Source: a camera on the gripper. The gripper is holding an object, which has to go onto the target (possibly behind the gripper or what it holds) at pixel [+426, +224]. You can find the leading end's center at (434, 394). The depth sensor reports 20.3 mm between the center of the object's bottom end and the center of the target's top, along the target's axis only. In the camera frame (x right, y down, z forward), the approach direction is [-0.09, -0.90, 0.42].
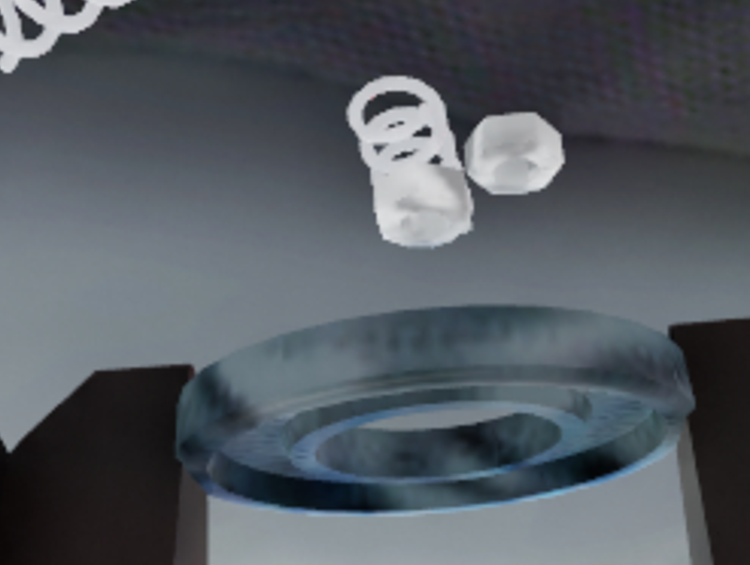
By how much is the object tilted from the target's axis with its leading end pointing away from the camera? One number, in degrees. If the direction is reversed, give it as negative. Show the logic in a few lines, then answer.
Leading end at (434, 394)
10 mm back along its center line: (444, 498)
If it were straight, that would be at (442, 492)
The difference has a component of 7.5 px away from the camera
At about 4.34 px/mm, that's 7.5 / 4.34 = 1.7 mm
Its back end leans asin(1.7 / 10) = 10° that way, so its leading end points towards the camera
Answer: -10

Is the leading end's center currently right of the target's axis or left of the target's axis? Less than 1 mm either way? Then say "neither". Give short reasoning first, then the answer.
Leading end at (434, 394), target at (426, 224)
Gap along the axis ≈ 20.3 mm
Pushed straight on, it lands at (420, 211)
Its miss has a component of 5.3 px left
Scale that way ≈ 10.08 px/mm
Offset = 5.3 / 10.08 = 0.5 mm
Answer: neither

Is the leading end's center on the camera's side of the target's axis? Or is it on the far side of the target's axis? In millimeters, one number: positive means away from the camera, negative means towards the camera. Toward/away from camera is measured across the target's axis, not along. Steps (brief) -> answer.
Leading end at (434, 394), target at (426, 224)
Gap along the axis ≈ 20.3 mm
Pushed straight on, it lands at (420, 211)
Its miss has a component of 13.2 px towards the camera
Scale that way ≈ 5.59 px/mm
Offset = 13.2 / 5.59 = 2.4 mm
Answer: -2.4

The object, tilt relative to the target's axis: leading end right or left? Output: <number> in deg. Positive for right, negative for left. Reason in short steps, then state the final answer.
Leading end at (434, 394)
10 mm back along its center line: (444, 498)
If it were straight, that would be at (442, 492)
The difference has a component of 1.4 px right
At about 10.98 px/mm, that's 1.4 / 10.98 = 0.1 mm
Its back end leans asin(0.1 / 10) = 1° that way, so its leading end points left
Answer: -1

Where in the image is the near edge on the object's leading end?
(427, 306)

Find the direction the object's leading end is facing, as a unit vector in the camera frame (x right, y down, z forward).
[-0.10, -0.96, 0.25]
